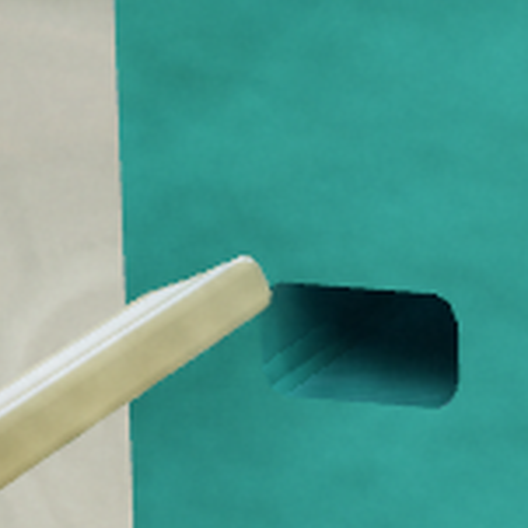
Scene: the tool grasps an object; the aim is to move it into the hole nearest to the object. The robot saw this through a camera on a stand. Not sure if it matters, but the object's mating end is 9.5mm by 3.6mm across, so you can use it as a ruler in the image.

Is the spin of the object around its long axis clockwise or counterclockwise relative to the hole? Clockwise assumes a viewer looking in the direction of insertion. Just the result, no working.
counterclockwise

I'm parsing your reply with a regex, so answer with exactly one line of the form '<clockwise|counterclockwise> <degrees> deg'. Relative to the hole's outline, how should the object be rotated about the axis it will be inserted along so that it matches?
clockwise 24.0 deg
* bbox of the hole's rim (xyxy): [259, 282, 459, 408]

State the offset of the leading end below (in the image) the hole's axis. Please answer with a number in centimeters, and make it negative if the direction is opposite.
-0.5

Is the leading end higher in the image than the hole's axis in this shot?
yes
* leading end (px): x=213, y=295
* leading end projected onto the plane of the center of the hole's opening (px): x=272, y=256
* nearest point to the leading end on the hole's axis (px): x=302, y=385
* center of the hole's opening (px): x=359, y=345

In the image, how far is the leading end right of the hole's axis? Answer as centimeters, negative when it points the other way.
-0.6

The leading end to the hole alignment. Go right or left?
right
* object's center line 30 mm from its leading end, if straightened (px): x=14, y=428
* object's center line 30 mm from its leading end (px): x=16, y=426
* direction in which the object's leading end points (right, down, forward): [0.33, -0.24, 0.91]
